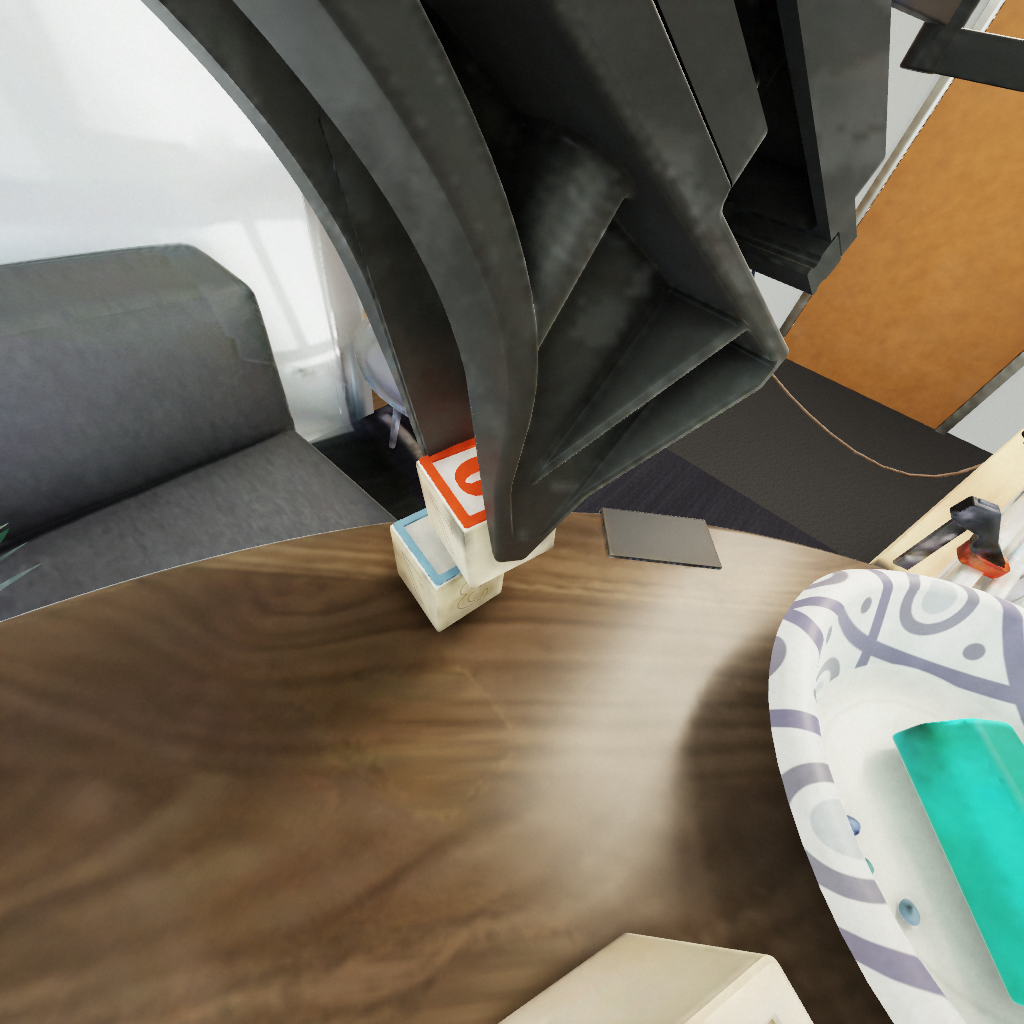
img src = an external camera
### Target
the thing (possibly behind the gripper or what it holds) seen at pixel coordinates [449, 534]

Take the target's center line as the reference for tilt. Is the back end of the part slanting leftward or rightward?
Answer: It slants leftward.

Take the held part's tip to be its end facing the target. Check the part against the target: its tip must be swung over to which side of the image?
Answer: Left

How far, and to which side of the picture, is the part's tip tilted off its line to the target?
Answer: 6° to the right

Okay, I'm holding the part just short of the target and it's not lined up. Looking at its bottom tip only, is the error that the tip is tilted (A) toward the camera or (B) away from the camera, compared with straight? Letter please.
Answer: B

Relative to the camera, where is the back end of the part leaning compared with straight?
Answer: Toward the camera

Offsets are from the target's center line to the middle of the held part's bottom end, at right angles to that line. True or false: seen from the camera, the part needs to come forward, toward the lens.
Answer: False

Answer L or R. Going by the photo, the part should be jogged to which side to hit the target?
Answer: L

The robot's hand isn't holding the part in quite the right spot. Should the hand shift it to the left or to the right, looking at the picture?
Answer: It should shift it to the left.

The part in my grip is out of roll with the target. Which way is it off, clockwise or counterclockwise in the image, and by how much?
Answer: Clockwise, by 6°.

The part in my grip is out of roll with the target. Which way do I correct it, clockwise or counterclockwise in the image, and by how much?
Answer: Counterclockwise, by 6°.
